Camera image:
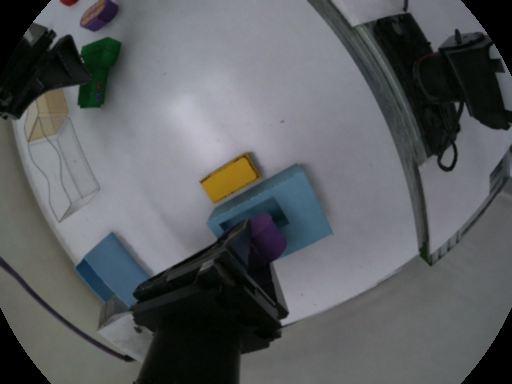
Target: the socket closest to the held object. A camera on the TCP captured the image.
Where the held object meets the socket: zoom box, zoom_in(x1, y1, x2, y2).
zoom_in(180, 190, 320, 330)
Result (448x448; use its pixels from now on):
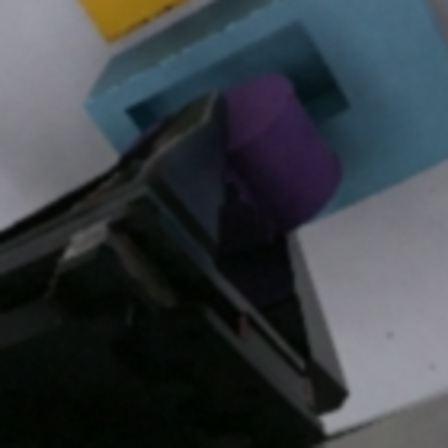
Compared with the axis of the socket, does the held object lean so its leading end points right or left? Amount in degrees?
right, 4.9°
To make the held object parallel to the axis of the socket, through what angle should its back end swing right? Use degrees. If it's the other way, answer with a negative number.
4.9
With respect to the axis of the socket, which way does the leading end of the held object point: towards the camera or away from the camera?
towards
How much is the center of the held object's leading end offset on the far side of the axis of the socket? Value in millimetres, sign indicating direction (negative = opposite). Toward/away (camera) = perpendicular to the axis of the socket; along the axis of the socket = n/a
6
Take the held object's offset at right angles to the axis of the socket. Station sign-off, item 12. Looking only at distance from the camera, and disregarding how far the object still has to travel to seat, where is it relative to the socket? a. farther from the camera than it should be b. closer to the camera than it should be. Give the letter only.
a
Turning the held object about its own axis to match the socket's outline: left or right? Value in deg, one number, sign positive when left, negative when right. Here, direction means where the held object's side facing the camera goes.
-0.2
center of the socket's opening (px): x=236, y=109
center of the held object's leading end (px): x=235, y=133
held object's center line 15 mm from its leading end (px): x=227, y=161
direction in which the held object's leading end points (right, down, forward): [0.15, -0.40, 0.90]
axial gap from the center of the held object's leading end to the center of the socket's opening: 5 mm
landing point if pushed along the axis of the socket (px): x=236, y=125
